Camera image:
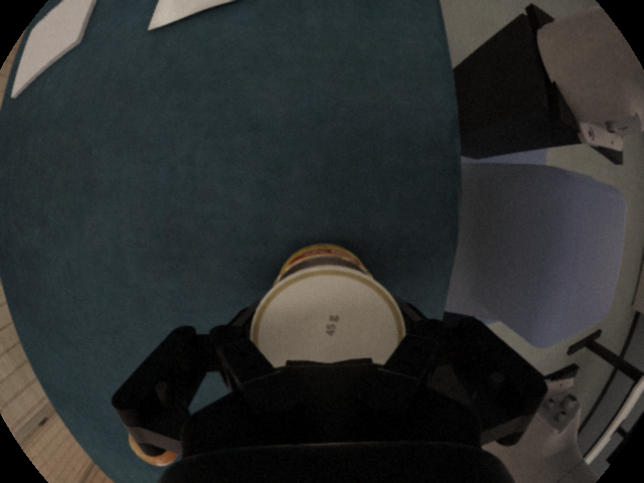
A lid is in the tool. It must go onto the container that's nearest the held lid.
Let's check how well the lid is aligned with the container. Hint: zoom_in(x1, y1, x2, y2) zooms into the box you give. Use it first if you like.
zoom_in(190, 160, 440, 410)
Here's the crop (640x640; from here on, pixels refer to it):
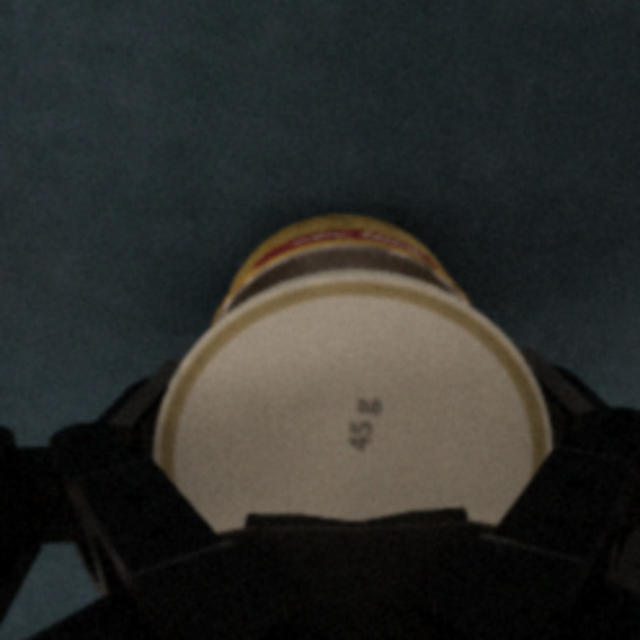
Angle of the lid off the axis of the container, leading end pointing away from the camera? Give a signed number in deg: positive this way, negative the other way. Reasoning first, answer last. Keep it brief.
If it were straight, the lid would be seen about 33° from end-on
It's seen about 21° from end-on
Its tail end leans 33 - 21 = 12° towards the camera, so its leading end points away from the camera
Final answer: 12
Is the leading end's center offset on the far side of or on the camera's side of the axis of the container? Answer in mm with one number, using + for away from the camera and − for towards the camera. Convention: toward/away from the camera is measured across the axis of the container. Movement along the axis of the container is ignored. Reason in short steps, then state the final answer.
Leading end at (353, 459), container at (346, 383)
Gap along the axis ≈ 34.2 mm
Pushed straight on, it lands at (346, 384)
Its miss has a component of 1.1 px away from the camera
Scale that way ≈ 3.65 px/mm
Offset = 1.1 / 3.65 = 0.3 mm
Final answer: 0.3
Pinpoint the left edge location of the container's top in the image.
(200, 393)
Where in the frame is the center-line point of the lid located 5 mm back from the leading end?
(353, 468)
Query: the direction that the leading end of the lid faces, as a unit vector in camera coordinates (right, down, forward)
[0.00, 0.02, 1.00]
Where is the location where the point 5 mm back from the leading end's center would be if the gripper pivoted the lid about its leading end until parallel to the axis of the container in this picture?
(354, 472)
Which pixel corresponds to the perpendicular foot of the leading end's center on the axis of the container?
(353, 457)
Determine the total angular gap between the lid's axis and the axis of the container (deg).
11 deg
